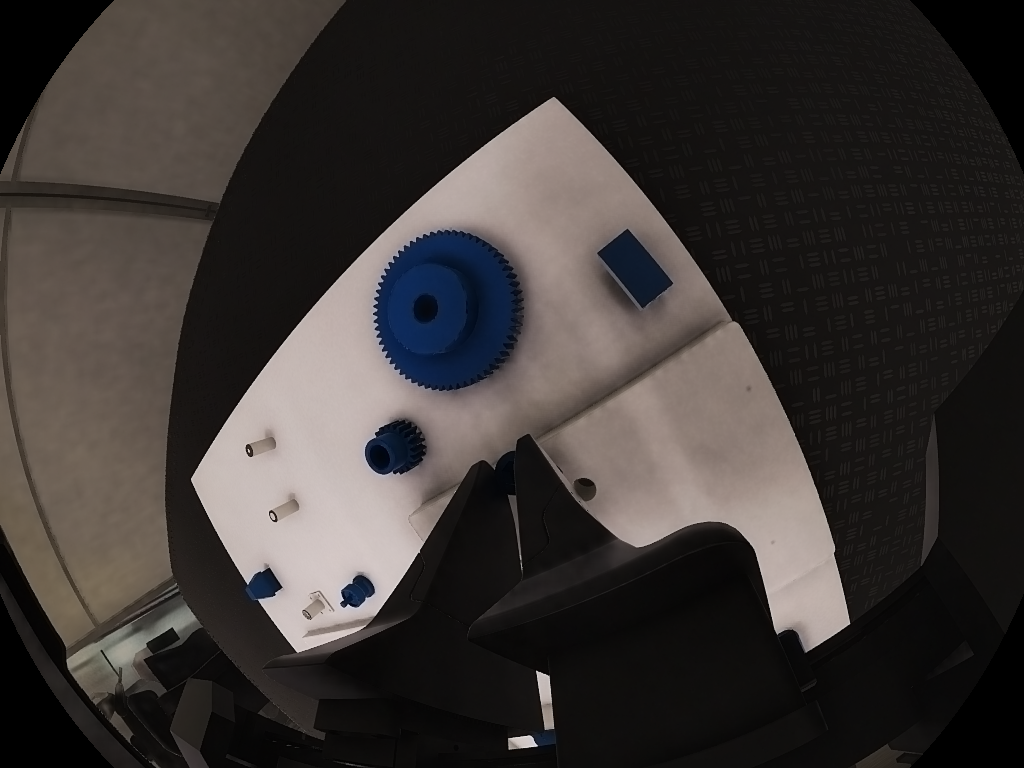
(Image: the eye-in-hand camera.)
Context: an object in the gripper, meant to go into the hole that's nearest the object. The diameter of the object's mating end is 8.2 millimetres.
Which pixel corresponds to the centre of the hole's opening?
[583, 490]
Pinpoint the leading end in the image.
[552, 476]
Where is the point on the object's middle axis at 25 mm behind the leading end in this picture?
[518, 473]
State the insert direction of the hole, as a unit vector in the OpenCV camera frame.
[0.29, -0.13, 0.95]
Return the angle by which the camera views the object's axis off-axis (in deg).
23°
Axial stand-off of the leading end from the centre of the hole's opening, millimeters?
3.5 mm
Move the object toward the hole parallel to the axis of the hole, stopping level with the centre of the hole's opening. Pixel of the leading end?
[554, 473]
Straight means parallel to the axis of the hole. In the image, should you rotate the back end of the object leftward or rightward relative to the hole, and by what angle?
Rightward, 20°
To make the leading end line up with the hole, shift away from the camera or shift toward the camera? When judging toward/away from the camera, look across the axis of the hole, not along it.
away
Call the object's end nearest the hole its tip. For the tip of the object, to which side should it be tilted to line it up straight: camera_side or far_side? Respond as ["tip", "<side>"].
["tip", "camera_side"]
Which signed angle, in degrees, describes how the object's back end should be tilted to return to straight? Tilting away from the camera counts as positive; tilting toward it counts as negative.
+17°
